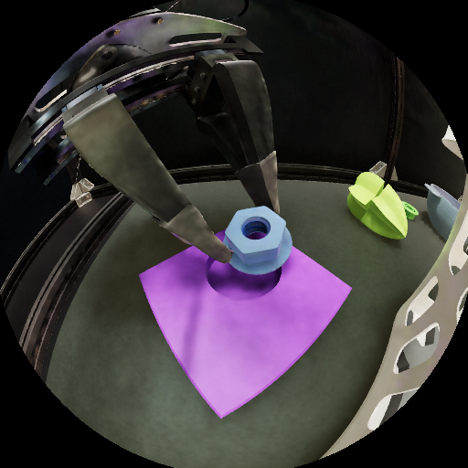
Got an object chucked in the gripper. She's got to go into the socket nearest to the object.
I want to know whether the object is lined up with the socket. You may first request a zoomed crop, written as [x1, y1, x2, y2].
[140, 140, 340, 340]
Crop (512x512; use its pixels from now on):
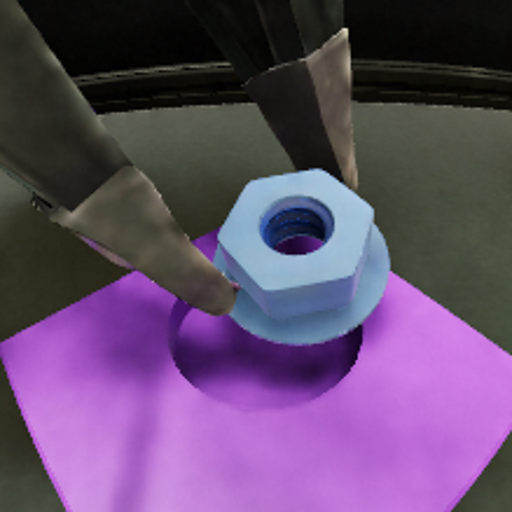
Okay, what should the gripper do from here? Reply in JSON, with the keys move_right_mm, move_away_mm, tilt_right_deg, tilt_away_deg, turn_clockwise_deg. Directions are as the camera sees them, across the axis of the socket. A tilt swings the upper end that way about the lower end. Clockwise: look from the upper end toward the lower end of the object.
{"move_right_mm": -6.7, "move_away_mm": -6.9, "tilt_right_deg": 6, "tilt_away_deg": 13, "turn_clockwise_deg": 0}
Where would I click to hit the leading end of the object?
[300, 263]
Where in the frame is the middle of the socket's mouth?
[265, 321]
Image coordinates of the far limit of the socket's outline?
[268, 254]
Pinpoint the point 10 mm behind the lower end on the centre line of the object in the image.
[297, 232]
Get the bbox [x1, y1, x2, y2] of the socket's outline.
[167, 255, 363, 409]
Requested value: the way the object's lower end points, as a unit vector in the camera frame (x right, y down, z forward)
[0.17, 0.59, 0.79]
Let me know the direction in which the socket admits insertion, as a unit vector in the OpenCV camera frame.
[0.06, 0.76, 0.65]
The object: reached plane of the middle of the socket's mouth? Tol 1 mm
No
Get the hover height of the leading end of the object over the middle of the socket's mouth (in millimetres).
9.2 mm
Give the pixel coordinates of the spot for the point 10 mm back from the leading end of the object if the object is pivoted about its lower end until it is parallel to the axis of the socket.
[302, 222]
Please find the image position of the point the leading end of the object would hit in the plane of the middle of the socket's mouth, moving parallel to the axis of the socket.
[298, 296]
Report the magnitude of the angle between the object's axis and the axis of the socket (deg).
14.3°
